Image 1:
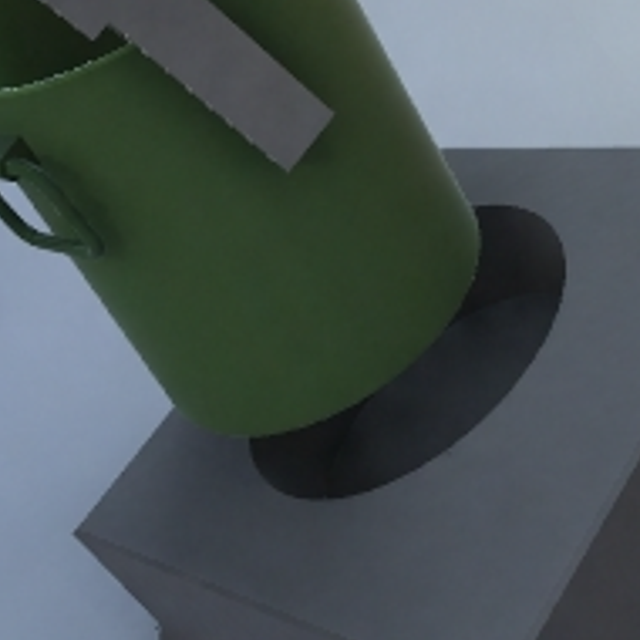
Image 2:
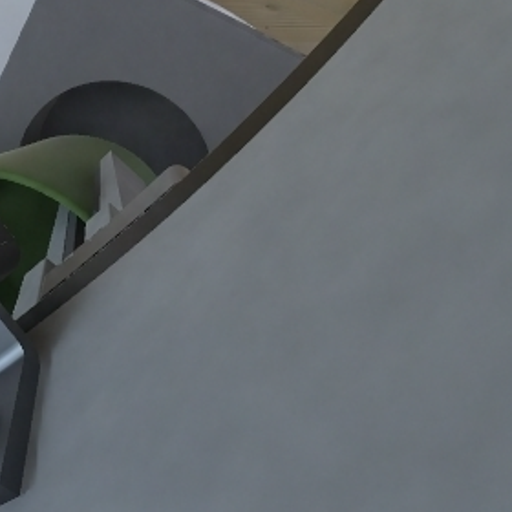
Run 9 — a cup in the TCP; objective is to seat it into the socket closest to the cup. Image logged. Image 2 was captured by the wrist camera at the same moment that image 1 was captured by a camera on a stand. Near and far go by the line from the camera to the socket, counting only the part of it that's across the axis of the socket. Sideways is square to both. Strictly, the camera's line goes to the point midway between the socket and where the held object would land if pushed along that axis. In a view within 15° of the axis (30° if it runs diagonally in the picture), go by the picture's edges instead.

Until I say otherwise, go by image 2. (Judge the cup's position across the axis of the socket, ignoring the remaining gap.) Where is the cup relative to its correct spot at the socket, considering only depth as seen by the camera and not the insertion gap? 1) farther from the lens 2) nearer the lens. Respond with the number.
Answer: 1
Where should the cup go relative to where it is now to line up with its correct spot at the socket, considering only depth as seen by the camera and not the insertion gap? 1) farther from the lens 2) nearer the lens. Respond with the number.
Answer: 2
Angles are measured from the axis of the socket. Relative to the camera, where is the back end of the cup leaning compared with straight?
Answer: Toward the camera
